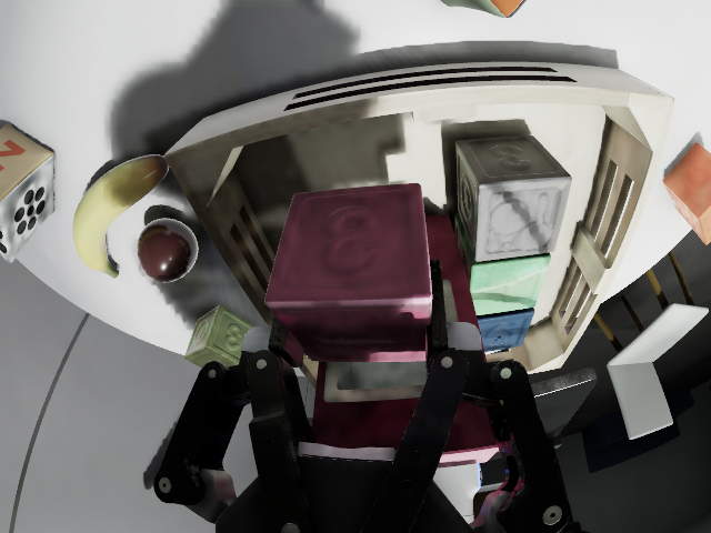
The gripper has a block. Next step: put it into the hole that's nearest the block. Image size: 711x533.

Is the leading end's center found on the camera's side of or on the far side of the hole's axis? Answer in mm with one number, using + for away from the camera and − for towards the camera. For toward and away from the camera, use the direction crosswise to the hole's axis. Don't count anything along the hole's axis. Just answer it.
7.1
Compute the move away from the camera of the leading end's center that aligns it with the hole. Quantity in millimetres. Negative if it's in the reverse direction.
-7.1
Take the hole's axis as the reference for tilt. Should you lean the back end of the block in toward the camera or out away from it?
away
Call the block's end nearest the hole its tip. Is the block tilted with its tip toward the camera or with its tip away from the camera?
It's tilted 8° with its tip away from the camera.
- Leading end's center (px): (370, 311)
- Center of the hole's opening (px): (393, 336)
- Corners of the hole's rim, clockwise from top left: (343, 299), (440, 288), (455, 381), (336, 390)
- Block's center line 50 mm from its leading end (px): (352, 243)
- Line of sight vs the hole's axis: 32°
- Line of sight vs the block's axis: 30°
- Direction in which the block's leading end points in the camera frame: [0.17, 0.59, 0.79]
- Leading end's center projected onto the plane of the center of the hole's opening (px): (375, 329)
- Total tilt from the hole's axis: 8°
